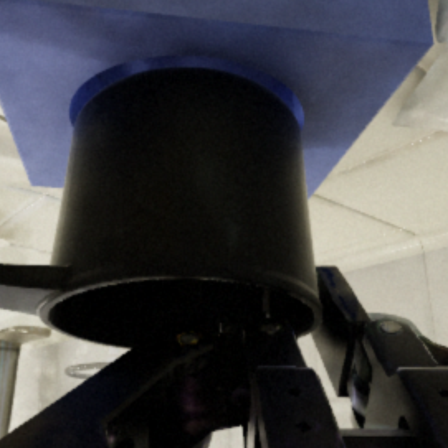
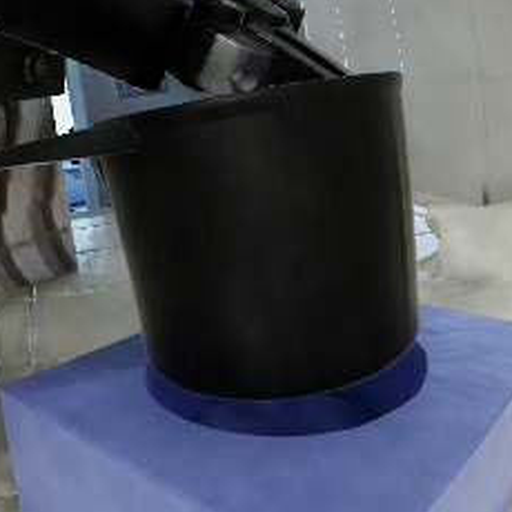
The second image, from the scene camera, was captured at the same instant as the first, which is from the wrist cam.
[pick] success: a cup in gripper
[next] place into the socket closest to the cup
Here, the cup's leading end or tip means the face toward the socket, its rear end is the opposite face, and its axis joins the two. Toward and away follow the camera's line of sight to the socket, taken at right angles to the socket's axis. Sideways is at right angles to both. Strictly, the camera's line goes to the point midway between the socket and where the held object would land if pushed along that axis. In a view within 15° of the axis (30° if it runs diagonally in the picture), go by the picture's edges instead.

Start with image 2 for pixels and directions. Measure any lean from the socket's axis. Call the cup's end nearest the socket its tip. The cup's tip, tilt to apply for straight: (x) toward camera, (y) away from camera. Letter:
y

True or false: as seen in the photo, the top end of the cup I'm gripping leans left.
True

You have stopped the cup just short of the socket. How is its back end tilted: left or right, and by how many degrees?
Left, 4.4°
